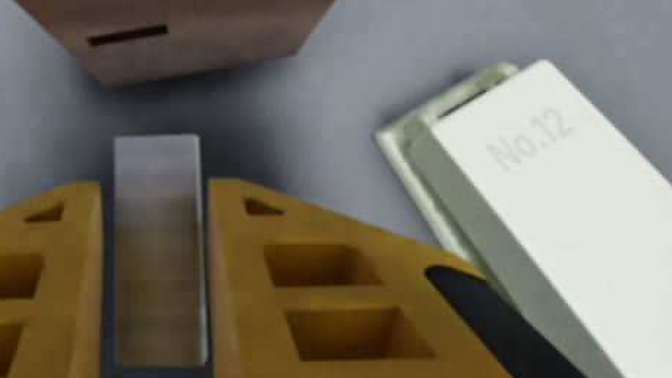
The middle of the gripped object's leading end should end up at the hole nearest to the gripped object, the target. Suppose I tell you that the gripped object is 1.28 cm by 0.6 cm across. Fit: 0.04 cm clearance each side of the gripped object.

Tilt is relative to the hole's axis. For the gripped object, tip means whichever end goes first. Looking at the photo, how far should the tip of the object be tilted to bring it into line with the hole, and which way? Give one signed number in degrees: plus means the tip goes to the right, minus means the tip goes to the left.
-8°
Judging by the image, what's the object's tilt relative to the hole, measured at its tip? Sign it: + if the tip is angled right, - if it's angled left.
8°
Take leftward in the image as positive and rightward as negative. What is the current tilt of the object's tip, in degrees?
-8°
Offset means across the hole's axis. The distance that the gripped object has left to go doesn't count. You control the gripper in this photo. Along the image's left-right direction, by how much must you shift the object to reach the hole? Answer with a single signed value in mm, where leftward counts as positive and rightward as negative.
+2.2 mm
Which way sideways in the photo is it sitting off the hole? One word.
right
